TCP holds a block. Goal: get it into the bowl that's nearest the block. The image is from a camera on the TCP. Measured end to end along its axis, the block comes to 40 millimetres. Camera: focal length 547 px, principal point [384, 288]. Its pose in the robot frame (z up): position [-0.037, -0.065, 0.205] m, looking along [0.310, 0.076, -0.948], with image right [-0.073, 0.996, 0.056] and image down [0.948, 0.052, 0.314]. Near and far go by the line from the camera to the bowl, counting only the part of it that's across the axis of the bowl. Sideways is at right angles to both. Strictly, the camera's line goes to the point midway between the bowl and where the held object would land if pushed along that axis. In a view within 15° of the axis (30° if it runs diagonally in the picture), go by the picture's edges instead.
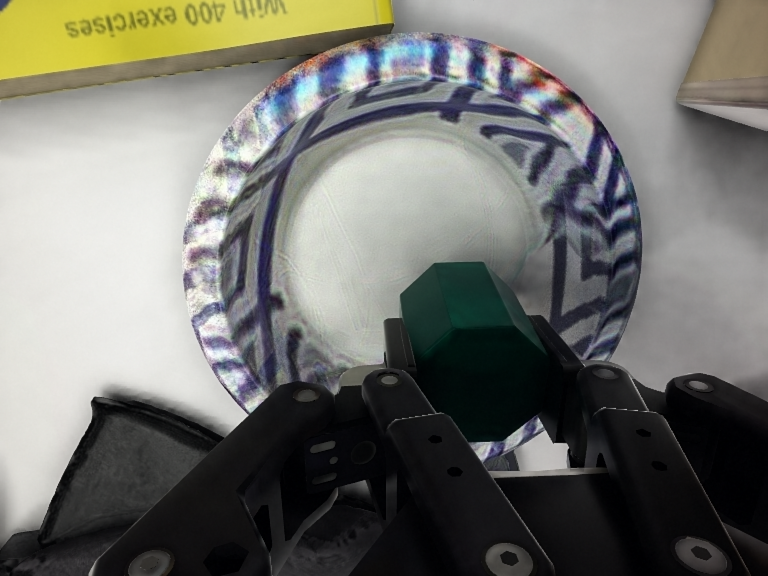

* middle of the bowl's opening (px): [419, 287]
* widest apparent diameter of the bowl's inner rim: 391 px
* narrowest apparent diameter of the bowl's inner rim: 367 px
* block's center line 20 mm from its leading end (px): [466, 346]
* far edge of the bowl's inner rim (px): [487, 438]
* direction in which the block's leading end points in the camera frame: [-0.05, -0.45, 0.89]
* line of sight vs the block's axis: 31.1 degrees
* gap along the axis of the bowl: 3 mm
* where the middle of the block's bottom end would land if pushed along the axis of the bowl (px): [453, 309]
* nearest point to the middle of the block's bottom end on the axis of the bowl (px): [420, 291]
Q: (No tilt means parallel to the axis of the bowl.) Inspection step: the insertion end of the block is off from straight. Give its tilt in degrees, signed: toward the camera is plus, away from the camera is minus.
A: 7.6°
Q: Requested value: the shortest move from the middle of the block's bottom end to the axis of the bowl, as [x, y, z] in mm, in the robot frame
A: [-7.0, -12.1, 0.0]
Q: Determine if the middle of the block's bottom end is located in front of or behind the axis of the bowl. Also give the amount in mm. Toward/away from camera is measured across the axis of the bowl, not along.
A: 12 mm behind
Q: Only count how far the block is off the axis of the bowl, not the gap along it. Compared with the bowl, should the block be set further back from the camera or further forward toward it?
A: Further forward
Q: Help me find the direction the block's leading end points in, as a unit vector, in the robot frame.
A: [-0.14, -0.01, -0.99]
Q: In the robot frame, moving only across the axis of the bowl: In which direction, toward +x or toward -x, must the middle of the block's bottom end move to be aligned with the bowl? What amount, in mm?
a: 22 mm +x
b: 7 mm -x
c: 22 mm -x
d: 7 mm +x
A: b
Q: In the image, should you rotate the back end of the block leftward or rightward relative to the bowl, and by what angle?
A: Rightward, 3.5°
